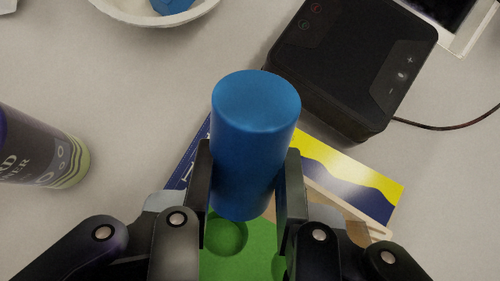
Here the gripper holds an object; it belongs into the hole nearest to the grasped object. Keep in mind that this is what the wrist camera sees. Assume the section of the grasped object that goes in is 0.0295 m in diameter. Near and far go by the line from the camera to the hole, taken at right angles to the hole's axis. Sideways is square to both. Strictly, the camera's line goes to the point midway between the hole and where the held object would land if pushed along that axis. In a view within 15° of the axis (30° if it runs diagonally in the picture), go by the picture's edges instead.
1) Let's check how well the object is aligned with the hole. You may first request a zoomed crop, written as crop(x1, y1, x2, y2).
crop(120, 21, 380, 281)
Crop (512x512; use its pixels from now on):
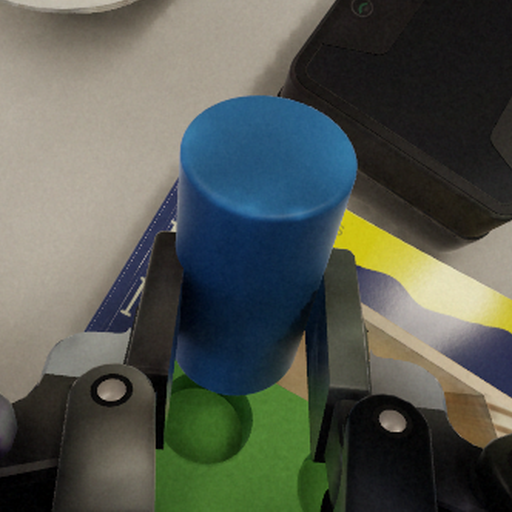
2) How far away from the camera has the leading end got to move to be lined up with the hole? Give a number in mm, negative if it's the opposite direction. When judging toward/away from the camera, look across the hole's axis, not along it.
8.8
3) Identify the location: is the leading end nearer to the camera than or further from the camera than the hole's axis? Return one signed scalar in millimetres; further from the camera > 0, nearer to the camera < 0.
-8.8
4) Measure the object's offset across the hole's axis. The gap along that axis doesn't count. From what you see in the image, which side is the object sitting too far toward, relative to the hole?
The left
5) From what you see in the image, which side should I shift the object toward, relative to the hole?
The right
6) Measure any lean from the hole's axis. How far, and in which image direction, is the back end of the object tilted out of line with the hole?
8.3° to the left
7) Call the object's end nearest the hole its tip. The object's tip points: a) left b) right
b
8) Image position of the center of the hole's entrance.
(205, 415)
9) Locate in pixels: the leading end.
(234, 339)
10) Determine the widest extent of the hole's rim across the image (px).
97 px
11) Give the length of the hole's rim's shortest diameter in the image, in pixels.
92 px
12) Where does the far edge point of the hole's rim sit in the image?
(225, 375)
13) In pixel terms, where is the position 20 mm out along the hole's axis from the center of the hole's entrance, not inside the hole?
(220, 387)
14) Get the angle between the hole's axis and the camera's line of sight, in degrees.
25.3°
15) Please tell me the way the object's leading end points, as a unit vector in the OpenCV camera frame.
[-0.12, 0.64, 0.76]
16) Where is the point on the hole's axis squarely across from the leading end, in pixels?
(257, 315)
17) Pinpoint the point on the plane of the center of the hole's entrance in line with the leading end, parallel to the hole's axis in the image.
(186, 436)
